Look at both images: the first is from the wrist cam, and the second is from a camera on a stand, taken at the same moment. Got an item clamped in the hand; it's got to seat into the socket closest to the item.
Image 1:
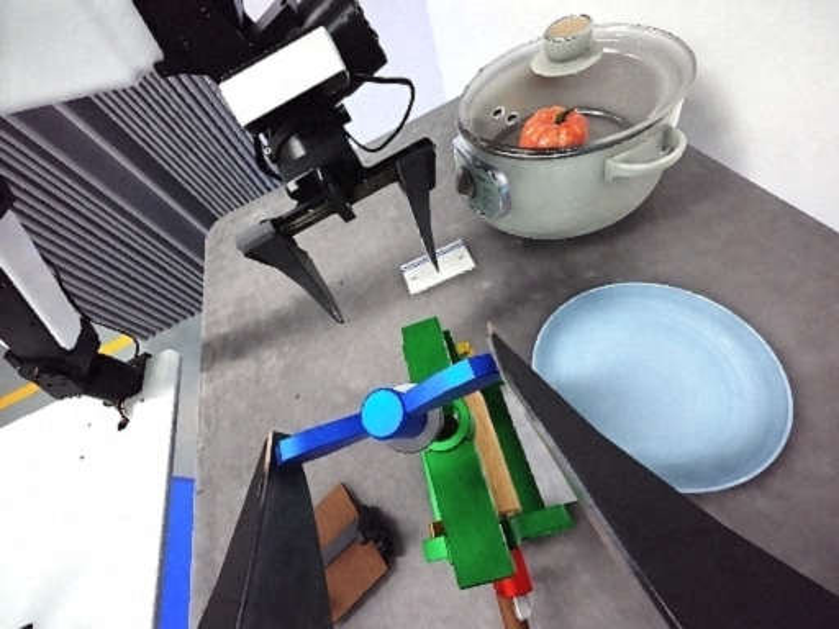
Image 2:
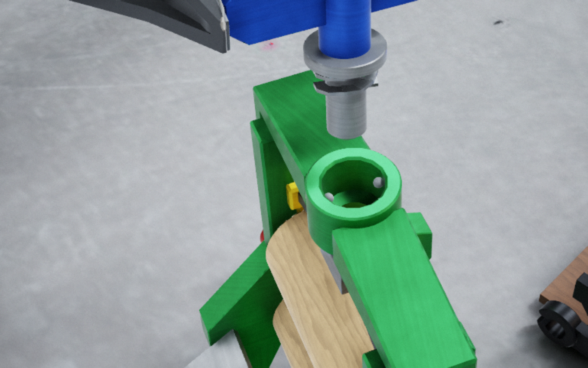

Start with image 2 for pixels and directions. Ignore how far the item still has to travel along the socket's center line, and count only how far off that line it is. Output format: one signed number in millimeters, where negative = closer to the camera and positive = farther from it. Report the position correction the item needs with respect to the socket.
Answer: -5
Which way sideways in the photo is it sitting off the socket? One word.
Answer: left
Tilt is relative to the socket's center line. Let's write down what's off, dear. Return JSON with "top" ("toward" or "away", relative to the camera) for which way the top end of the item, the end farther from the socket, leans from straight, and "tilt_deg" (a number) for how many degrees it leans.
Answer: {"top": "away", "tilt_deg": 11}
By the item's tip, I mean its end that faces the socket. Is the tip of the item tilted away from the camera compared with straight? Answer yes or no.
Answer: no
